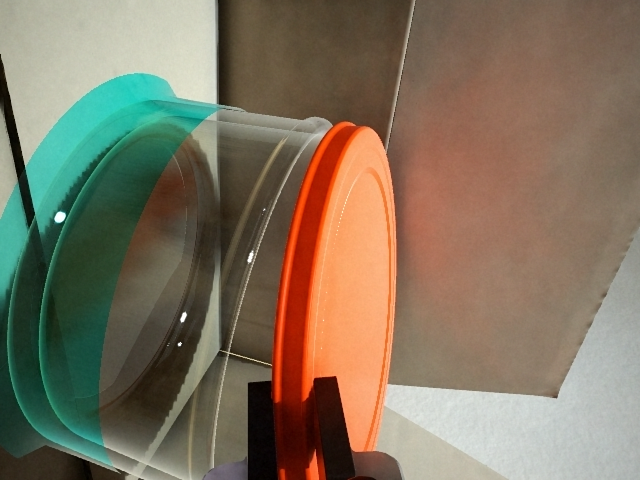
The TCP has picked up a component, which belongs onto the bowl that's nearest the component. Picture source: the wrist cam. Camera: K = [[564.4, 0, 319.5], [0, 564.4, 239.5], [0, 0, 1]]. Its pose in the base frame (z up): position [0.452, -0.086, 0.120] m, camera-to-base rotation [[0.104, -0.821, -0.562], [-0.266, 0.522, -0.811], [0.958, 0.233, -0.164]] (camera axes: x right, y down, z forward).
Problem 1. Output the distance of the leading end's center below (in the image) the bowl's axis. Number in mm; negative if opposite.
-2.5

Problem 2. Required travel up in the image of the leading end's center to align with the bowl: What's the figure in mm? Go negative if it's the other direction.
-2.5

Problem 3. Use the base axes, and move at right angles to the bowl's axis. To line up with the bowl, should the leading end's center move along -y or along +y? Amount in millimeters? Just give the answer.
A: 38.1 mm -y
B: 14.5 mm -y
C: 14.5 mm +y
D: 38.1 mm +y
C

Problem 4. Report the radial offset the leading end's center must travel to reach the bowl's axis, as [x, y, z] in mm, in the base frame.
[9.8, 14.5, 0.0]

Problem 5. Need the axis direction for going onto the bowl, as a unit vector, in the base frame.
[0.00, 0.00, -1.00]

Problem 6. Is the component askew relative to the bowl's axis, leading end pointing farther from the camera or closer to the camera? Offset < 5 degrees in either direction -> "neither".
farther

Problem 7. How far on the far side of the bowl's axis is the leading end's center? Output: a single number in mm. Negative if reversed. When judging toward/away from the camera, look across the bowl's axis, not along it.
+17.3

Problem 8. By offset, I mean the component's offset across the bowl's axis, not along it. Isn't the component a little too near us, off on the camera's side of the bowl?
No

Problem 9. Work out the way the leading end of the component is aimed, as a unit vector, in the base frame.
[-0.22, 0.00, -0.98]

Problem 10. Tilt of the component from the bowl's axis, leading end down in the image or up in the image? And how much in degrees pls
down, 9 degrees
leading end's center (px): (342,319)
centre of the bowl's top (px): (290,312)
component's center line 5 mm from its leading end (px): (354,320)
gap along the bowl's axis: 19.0 mm
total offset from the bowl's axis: 17.5 mm
